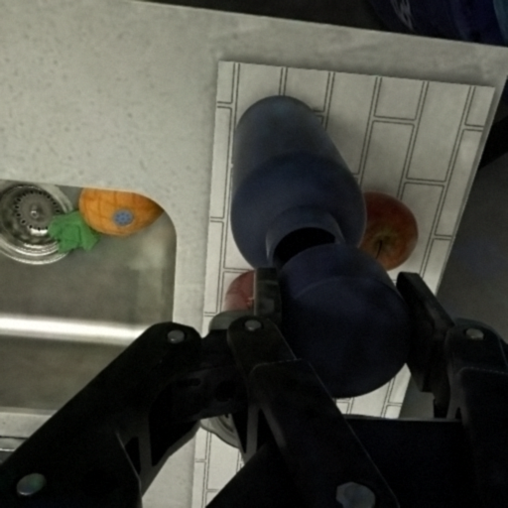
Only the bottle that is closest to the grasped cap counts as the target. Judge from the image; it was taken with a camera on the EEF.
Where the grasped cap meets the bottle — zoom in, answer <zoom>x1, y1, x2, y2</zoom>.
<zoom>210, 90, 490, 370</zoom>
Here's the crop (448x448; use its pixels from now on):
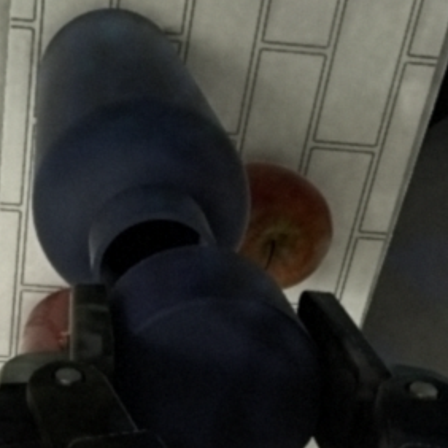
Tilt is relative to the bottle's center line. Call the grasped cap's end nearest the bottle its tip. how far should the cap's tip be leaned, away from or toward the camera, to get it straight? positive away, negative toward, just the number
-6°
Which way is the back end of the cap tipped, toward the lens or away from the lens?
Toward the lens
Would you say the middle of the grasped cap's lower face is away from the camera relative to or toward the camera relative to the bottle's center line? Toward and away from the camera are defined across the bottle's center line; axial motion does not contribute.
Toward
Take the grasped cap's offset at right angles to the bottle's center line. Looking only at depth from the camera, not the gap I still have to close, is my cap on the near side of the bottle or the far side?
It's on the near side.
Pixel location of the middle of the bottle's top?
(156, 272)
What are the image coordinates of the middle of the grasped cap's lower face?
(192, 335)
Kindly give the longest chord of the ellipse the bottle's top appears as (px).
131
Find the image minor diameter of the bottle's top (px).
114
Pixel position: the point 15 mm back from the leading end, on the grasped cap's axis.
(203, 369)
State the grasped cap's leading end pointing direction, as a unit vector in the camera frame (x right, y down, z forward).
[0.00, -0.36, 0.93]
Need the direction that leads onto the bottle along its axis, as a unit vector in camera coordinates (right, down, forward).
[-0.02, -0.45, 0.89]
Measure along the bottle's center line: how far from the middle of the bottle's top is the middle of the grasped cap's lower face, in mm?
53.6 mm
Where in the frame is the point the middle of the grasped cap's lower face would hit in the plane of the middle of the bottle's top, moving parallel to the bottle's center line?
(162, 231)
